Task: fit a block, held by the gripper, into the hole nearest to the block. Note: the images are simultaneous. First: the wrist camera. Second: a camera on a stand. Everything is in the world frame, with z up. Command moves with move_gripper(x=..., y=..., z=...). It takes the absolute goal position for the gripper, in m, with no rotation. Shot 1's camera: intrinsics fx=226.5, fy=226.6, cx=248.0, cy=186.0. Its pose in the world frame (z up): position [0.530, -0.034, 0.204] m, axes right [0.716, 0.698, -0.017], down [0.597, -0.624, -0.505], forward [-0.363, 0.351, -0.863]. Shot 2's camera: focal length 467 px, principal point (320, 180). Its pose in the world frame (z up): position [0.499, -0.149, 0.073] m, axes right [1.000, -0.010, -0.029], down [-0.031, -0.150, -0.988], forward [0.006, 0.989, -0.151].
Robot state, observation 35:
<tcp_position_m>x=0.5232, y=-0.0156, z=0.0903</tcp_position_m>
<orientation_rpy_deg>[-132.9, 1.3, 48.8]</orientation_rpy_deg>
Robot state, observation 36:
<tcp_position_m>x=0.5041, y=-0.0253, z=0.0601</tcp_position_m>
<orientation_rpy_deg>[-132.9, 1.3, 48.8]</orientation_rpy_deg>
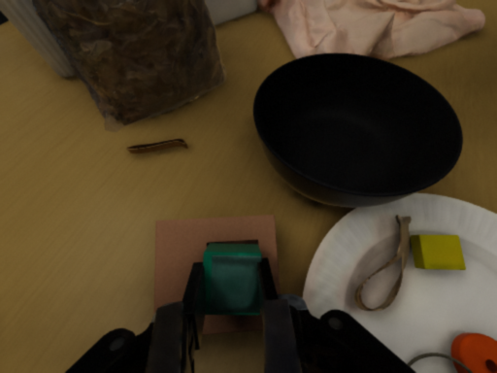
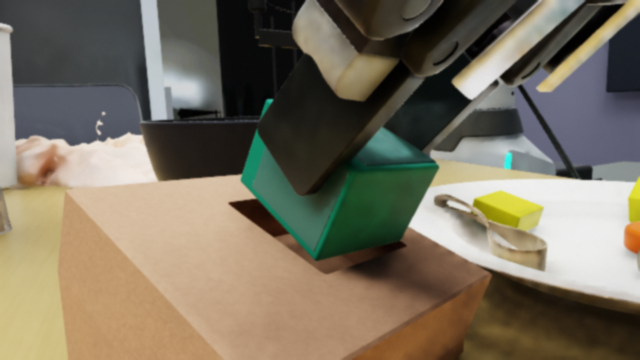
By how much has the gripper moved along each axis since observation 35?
x=-0.0191, y=-0.0097, z=-0.0302

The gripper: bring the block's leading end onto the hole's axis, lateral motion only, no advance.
move_gripper(x=0.5048, y=-0.0251, z=0.0599)
